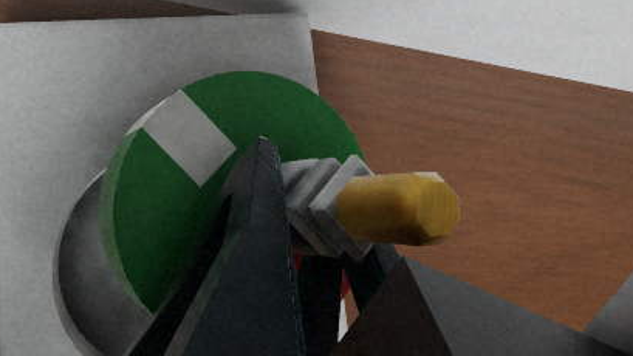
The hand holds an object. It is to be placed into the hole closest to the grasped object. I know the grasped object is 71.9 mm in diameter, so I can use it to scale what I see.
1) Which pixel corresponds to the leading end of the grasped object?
[222, 204]
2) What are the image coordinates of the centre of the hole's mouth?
[179, 261]
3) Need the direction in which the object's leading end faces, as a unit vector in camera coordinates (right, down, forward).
[-0.41, 0.18, 0.89]
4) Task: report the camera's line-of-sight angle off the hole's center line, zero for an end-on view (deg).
8 deg
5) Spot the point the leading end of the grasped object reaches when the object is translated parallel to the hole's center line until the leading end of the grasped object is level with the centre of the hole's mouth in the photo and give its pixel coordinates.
[214, 204]
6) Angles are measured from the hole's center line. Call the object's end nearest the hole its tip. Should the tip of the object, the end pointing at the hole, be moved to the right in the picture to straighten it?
Yes
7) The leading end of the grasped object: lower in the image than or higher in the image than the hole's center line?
Higher
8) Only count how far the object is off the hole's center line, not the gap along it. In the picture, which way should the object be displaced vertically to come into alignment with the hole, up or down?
Down
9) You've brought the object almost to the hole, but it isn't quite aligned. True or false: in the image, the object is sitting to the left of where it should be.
False
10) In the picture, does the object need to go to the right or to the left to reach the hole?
It needs to go to the left.
